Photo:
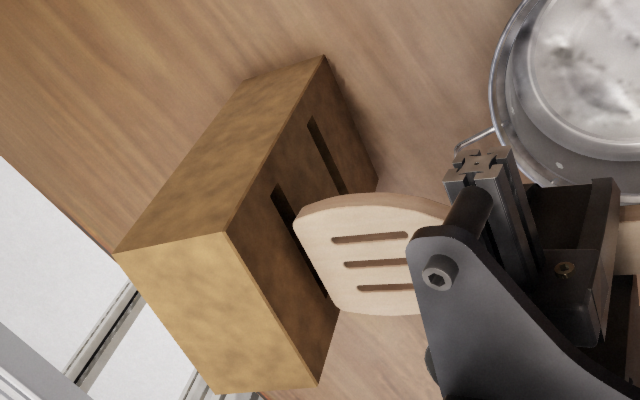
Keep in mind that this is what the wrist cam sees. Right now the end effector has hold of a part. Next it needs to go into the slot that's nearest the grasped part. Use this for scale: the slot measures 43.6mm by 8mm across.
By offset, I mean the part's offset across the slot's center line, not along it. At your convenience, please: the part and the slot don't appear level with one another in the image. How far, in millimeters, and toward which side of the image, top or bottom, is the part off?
Toward the bottom, 6.4 mm

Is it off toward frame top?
No

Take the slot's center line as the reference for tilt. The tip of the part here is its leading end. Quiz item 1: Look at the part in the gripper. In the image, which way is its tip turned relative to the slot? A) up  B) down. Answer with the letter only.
A

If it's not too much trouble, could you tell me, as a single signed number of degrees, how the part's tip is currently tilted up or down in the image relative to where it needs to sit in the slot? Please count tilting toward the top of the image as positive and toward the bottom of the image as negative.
+5°

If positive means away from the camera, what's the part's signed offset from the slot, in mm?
-2.3 mm

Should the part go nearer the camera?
No

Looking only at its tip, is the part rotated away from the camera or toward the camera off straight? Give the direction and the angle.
Away from the camera, 7°

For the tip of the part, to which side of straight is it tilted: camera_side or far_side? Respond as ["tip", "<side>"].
["tip", "far_side"]
